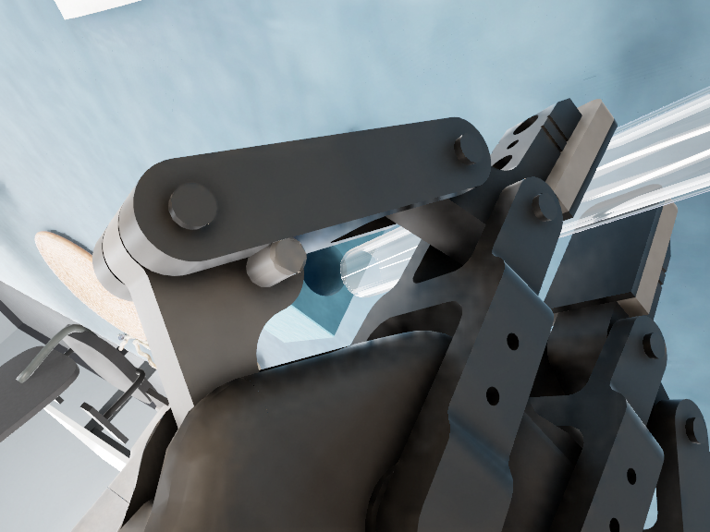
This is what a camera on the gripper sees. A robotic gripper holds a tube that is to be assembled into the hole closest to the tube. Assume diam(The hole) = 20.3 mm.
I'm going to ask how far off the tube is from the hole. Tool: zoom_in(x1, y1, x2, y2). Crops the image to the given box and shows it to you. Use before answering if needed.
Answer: zoom_in(260, 180, 460, 380)
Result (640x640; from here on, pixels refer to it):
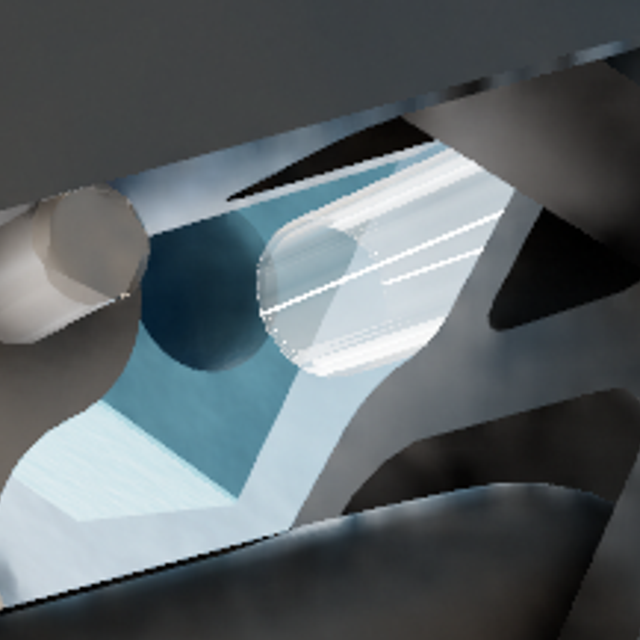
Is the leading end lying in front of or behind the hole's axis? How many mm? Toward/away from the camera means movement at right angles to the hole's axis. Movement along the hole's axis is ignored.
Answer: Behind, 15 mm
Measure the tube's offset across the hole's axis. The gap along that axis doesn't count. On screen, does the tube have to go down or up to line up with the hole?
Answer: Up
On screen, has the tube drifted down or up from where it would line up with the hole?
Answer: Down
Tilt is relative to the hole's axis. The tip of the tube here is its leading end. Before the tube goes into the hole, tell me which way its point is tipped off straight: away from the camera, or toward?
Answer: Away
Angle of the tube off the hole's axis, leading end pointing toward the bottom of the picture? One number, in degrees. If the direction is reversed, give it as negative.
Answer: 4
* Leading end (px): (324, 296)
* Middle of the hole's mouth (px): (206, 284)
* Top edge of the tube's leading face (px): (300, 218)
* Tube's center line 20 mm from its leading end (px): (425, 258)
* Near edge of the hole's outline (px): (134, 303)
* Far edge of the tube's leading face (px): (386, 279)
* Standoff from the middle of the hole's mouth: 2 mm
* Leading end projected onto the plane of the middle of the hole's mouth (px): (314, 299)
